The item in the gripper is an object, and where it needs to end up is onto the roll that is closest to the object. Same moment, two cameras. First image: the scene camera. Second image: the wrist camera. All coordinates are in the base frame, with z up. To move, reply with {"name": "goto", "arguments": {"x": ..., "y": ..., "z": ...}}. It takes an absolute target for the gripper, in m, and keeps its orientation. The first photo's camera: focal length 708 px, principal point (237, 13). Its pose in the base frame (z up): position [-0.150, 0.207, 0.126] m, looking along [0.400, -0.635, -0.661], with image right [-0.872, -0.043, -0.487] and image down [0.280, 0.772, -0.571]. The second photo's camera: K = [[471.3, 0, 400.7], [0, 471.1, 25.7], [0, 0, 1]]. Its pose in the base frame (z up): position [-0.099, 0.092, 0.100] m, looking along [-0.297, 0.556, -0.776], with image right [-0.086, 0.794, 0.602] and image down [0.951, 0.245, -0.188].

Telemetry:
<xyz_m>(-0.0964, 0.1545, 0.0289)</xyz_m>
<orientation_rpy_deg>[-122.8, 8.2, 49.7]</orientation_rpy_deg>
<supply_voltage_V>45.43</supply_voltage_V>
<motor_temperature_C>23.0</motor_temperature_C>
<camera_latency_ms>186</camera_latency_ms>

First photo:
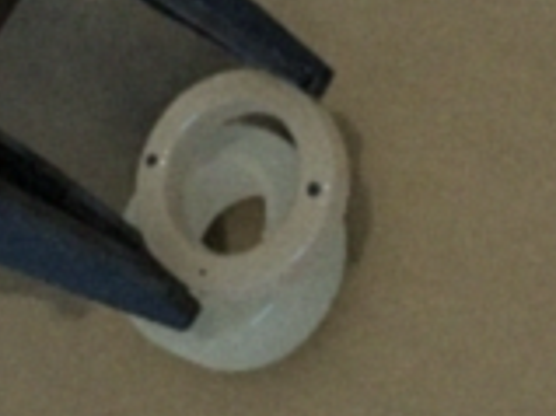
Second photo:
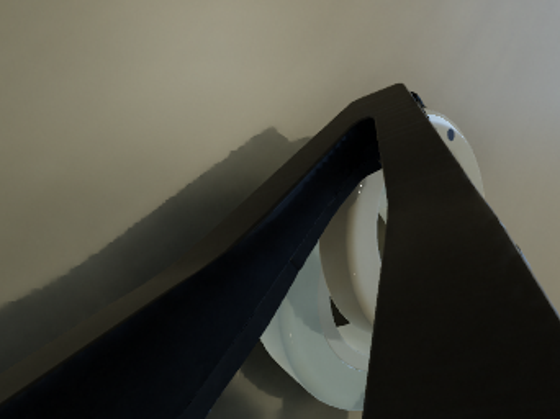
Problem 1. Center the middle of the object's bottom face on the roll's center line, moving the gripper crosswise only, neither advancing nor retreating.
{"name": "goto", "arguments": {"x": -0.0844, "y": 0.1580, "z": 0.0289}}
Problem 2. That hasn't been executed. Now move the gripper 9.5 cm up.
{"name": "goto", "arguments": {"x": -0.0964, "y": 0.1545, "z": 0.1239}}
